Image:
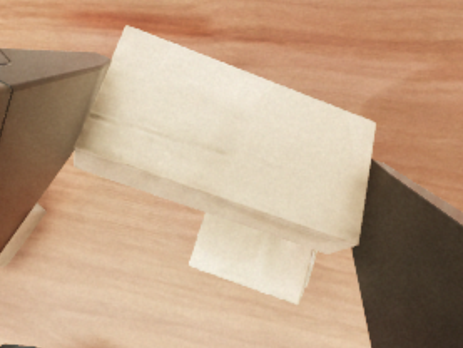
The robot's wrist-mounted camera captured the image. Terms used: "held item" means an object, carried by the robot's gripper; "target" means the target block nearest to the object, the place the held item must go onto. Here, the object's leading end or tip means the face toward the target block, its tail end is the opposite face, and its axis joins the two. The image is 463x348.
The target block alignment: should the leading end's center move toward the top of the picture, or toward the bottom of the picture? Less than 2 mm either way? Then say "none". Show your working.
Leading end at [222, 153], target block at [257, 229]
Gap along the axis ≈ 16.8 mm
Pushed straight on, it lands at [235, 160]
Its miss has a component of 68.3 px toward the top of the picture
Scale that way ≈ 3.89 px/mm
Offset = 68.3 / 3.89 = 17.6 mm
=> Down

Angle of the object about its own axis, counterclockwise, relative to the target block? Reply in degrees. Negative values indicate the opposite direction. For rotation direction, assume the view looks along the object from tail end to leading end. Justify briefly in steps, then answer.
Across its leading end, its midline runs from [97, 108] to [338, 195]
Matched to the target block, that would run from [98, 107] to [337, 197]
So it's rolled about 1° counterclockwise
=> +1

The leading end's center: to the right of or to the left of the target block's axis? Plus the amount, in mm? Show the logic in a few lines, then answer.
Leading end at [222, 153], target block at [257, 229]
Gap along the axis ≈ 16.8 mm
Pushed straight on, it lands at [235, 160]
Its miss has a component of 21.5 px left
Scale that way ≈ 3.79 px/mm
Offset = 21.5 / 3.79 = 5.7 mm
=> Left, 5.7 mm

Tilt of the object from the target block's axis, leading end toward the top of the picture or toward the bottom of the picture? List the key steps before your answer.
Leading end at [222, 153]
10 mm back along its center line: [235, 140]
If it were straight, that would be at [212, 148]
The difference has a component of 8.9 px toward the top of the picture
At about 4.62 px/mm, that's 8.9 / 4.62 = 1.9 mm
Its tail end leans asin(1.9 / 10) = 11° that way, so its leading end points toward the bottom of the picture
=> Down

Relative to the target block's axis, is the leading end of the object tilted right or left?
Left

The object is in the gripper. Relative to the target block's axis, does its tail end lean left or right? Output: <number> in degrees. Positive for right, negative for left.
+28

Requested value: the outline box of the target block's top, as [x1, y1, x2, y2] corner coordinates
[186, 157, 330, 307]

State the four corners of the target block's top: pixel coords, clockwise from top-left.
[218, 157], [330, 188], [300, 307], [186, 267]

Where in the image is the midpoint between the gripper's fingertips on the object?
[229, 131]

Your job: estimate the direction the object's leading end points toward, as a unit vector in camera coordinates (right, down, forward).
[-0.28, 0.36, 0.89]

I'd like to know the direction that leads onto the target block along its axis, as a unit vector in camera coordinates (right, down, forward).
[0.21, 0.18, 0.96]

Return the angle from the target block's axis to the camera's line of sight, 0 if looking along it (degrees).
8°

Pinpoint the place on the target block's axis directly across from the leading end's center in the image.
[246, 231]

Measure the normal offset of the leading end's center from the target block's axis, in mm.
18.4 mm
